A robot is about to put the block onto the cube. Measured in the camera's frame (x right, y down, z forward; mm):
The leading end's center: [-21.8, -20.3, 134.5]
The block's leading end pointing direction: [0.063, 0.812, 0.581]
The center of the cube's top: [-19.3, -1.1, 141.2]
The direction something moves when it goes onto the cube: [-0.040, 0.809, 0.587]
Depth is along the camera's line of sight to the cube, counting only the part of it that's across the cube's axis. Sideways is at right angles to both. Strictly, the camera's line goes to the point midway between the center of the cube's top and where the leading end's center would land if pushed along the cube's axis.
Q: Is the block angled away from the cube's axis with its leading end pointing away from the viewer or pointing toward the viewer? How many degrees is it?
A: toward, 1°
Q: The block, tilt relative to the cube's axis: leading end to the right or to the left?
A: right
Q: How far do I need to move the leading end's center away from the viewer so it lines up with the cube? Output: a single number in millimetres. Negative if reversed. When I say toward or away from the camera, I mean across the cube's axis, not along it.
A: -6.2
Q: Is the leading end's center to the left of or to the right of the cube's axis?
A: left
